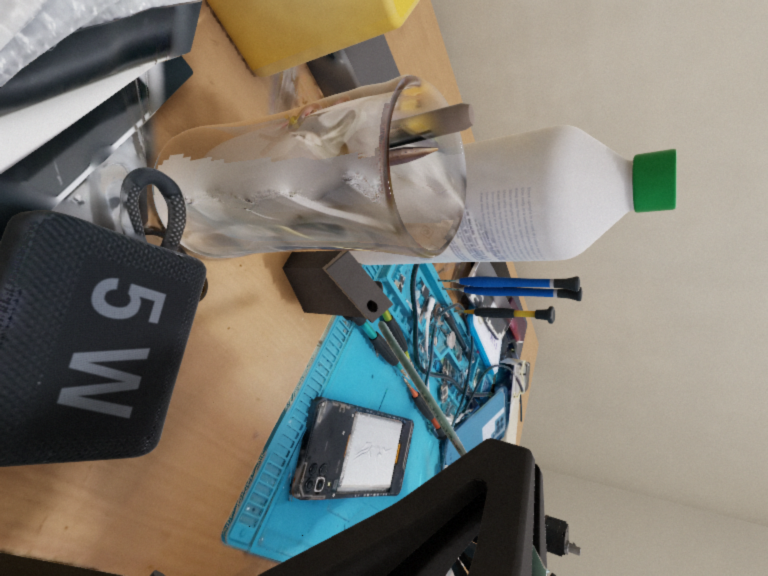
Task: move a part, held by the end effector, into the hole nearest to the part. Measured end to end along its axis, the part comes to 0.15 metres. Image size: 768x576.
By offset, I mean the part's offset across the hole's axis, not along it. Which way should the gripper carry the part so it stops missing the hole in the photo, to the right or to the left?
It should carry it to the right.
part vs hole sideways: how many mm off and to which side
1.1 mm, left
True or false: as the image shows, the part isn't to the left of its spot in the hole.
False
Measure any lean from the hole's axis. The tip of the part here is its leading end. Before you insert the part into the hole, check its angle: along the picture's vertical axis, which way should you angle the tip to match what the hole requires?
Down
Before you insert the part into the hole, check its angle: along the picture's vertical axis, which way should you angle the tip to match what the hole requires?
Down
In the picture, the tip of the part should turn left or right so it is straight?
right
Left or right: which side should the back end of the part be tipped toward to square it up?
Left
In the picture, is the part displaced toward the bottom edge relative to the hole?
Yes
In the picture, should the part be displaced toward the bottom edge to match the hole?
No
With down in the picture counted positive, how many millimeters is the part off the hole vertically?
6.1 mm
